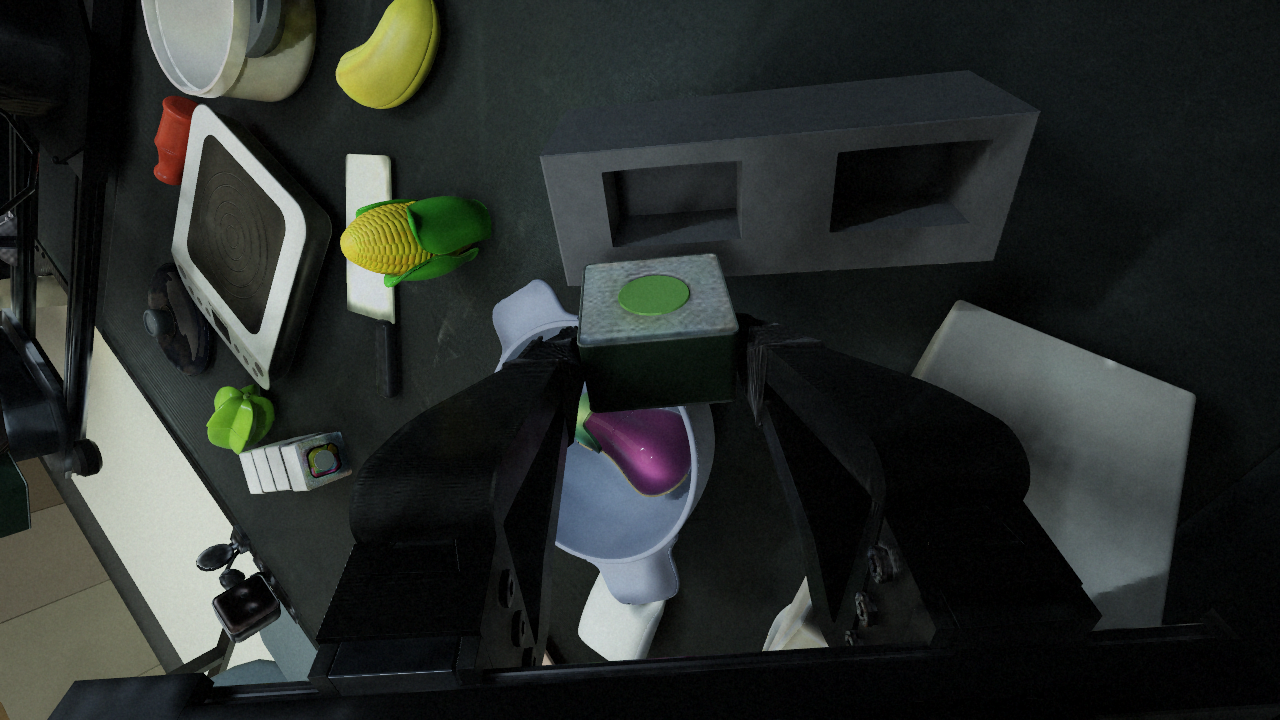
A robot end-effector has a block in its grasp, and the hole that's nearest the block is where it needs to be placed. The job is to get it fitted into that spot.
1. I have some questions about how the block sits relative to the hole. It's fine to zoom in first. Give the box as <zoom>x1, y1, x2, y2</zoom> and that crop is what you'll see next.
<zoom>430, 130, 810, 510</zoom>
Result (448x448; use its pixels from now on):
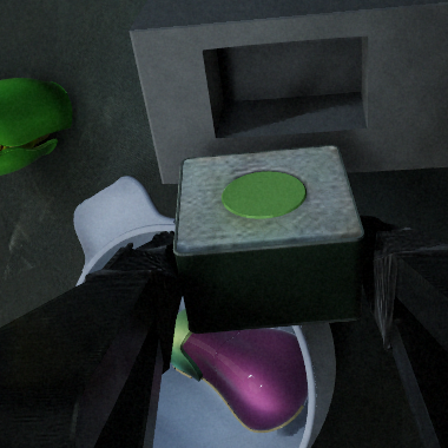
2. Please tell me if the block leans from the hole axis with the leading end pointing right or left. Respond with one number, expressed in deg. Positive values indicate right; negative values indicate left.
-5.9
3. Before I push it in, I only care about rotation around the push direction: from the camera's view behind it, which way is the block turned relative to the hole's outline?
Clockwise
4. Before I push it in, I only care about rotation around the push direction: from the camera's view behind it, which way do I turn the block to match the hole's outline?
Counterclockwise
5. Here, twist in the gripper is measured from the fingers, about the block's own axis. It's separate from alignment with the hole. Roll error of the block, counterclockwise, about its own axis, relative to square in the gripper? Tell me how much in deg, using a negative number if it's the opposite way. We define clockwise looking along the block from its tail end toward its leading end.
+3.1
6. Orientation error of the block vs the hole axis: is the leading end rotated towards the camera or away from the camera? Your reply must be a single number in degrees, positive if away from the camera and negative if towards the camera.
0.0
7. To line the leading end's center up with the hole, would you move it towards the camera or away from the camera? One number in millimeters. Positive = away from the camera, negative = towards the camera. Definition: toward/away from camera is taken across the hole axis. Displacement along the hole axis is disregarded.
-18.8
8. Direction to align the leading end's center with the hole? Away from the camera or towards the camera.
towards
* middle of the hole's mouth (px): (287, 90)
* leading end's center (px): (262, 189)
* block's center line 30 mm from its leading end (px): (270, 264)
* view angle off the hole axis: 23.3°
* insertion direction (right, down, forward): [0.07, -0.62, 0.78]
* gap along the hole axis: 16.8 mm
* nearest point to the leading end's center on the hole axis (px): (285, 120)
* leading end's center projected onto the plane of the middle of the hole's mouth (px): (265, 156)
